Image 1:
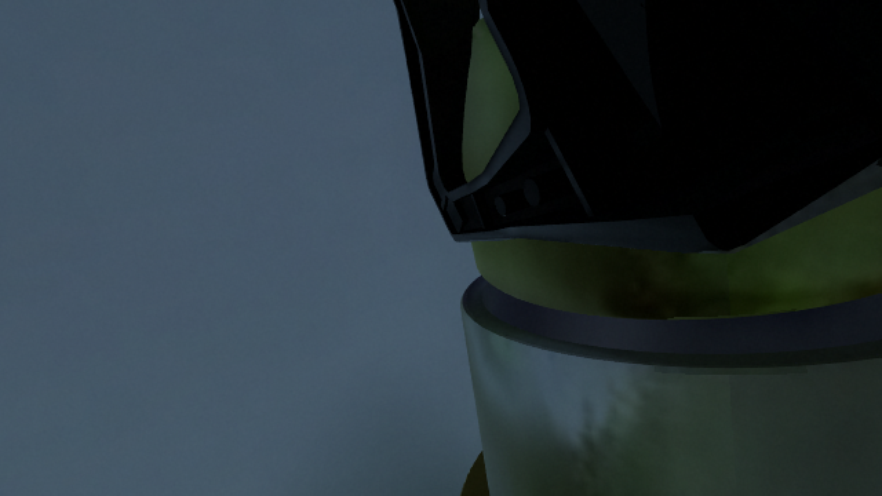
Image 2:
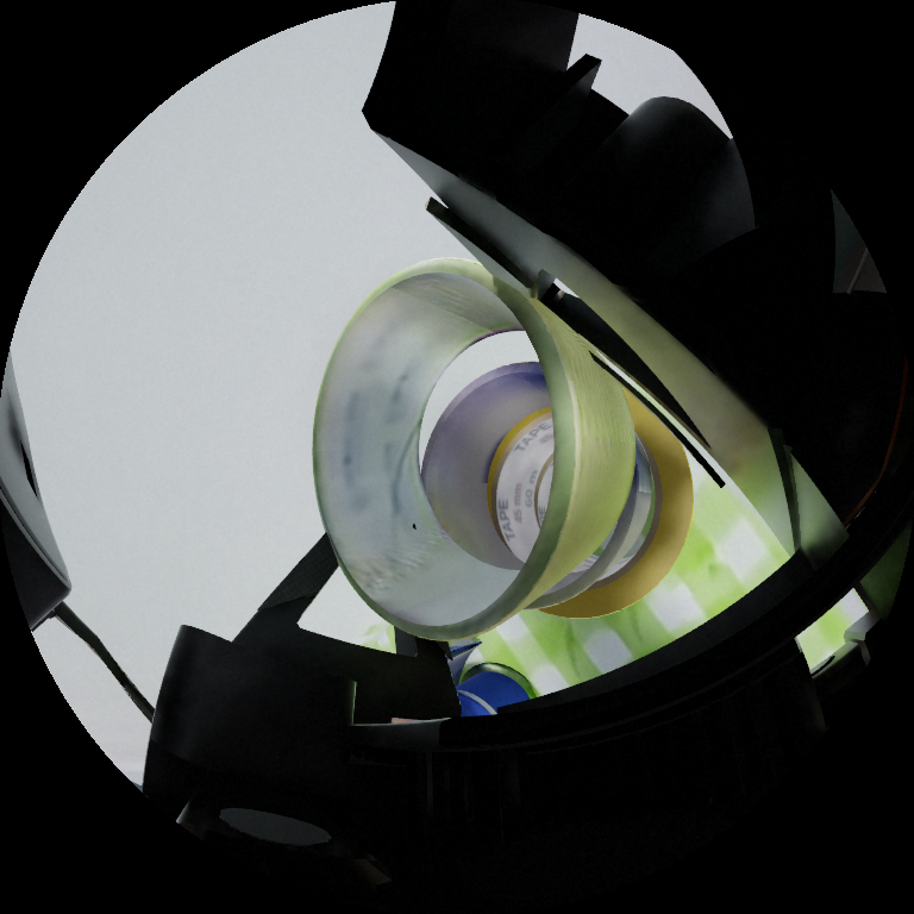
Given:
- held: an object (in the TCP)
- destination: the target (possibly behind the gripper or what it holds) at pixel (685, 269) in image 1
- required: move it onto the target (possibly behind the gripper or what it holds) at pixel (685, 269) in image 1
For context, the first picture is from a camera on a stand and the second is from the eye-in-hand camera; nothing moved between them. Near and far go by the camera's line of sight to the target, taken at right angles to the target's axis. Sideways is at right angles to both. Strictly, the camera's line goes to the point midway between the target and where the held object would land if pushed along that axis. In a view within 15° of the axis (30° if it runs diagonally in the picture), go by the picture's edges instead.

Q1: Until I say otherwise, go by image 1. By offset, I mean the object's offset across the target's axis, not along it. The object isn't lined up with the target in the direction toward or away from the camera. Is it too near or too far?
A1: Too far

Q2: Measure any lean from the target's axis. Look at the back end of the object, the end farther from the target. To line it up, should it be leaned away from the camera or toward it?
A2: Away

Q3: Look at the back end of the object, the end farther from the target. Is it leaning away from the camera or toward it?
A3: Toward it
